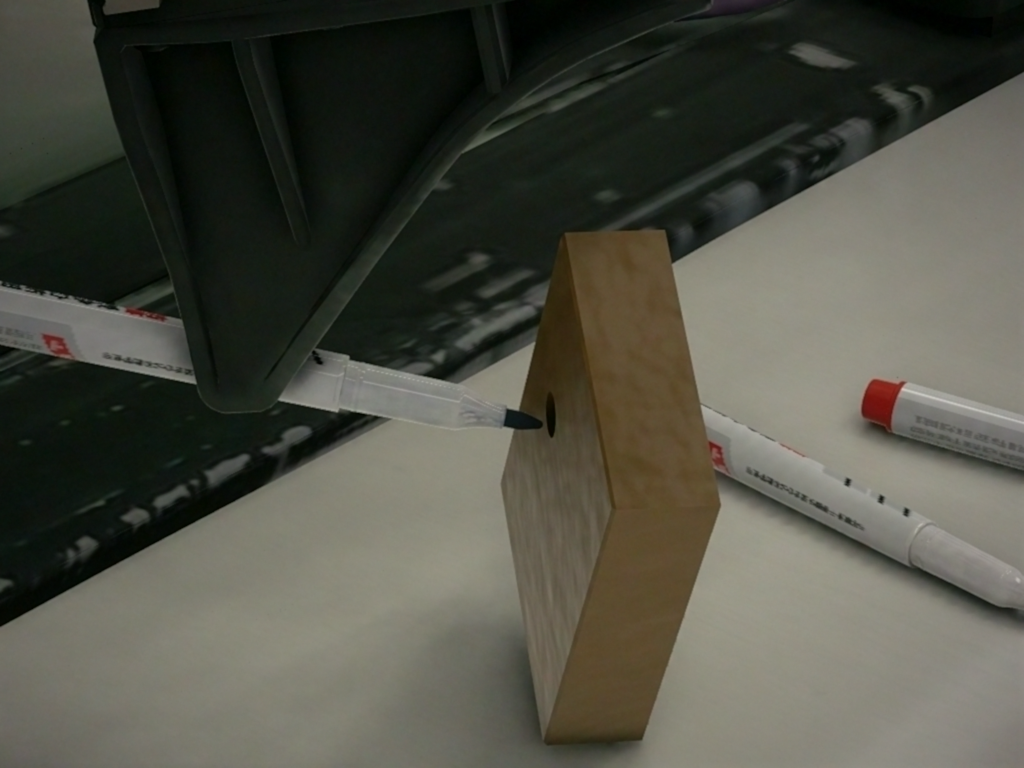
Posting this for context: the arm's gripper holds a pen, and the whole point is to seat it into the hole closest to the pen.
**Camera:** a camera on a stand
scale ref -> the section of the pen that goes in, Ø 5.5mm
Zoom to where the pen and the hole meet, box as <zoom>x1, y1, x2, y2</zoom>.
<zoom>420, 270, 660, 510</zoom>
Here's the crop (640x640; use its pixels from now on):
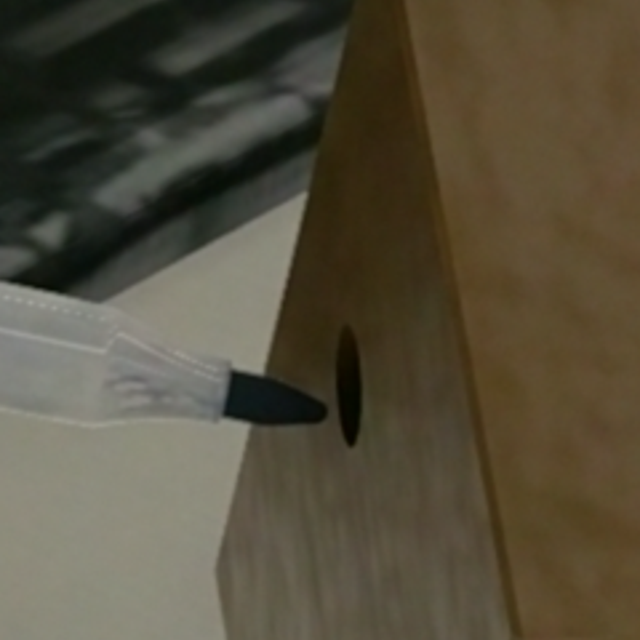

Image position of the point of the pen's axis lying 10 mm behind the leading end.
(179, 383)

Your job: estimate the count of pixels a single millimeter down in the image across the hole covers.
15.1

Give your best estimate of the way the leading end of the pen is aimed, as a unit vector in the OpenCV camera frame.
[0.98, 0.20, 0.02]

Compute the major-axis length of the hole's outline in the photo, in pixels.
126

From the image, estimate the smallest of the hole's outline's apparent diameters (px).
26

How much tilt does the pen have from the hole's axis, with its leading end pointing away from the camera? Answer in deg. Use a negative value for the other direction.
-9.6

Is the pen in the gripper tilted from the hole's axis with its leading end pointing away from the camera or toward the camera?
Toward

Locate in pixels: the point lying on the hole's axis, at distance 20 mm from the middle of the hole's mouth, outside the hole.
(50, 396)

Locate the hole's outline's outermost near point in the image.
(361, 385)

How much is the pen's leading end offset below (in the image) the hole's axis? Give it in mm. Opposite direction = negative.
1.8

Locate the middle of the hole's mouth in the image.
(348, 385)

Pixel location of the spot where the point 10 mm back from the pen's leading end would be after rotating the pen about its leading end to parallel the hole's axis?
(178, 419)

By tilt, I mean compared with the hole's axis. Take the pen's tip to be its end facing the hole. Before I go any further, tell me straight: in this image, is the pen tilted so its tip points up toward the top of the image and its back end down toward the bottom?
No

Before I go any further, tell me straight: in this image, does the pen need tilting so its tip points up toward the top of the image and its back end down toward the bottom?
Yes

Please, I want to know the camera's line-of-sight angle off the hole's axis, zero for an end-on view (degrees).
78.2

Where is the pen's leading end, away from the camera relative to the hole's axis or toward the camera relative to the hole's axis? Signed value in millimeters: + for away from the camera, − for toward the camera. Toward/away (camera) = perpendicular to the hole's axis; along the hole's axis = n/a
-1.5

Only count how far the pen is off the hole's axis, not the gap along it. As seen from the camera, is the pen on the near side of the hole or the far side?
near

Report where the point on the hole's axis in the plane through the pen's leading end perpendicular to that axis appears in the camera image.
(322, 386)

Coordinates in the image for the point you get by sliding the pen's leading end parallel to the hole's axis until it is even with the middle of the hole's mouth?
(354, 413)

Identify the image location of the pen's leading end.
(328, 414)
